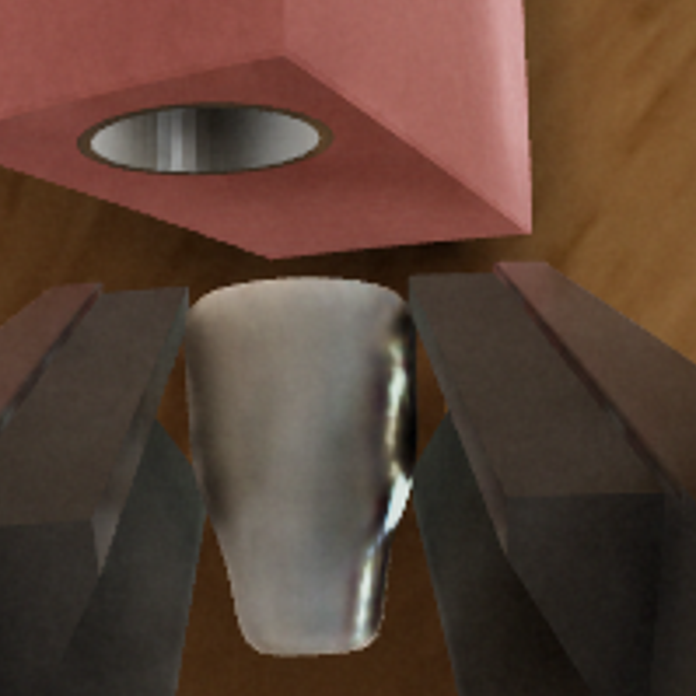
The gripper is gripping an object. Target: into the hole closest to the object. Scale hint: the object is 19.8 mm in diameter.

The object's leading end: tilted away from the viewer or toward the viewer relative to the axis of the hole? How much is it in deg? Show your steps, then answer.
If it were straight, the object would be seen about 80° from end-on
It's seen about 76° from end-on
Its back end leans 80 - 76 = 4° toward the viewer, so its leading end points away from the viewer
=> away, 4 degrees
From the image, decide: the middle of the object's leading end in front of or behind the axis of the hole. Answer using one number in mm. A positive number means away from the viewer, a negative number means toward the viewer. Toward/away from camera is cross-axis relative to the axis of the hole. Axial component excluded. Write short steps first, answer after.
Leading end at (298, 300), hole at (205, 142)
Gap along the axis ≈ 16.5 mm
Pushed straight in, it lands at (295, 119)
Its miss has a component of 20.5 px toward the viewer
Scale that way ≈ 3.27 px/mm
Offset = 20.5 / 3.27 = 6.3 mm
=> -6.3
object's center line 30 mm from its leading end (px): (306, 650)
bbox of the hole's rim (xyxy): [91, 107, 318, 171]
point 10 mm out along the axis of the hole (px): (206, 245)
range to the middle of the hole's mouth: 12.0 cm
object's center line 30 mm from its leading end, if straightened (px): (306, 649)
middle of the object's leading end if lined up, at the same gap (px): (207, 314)
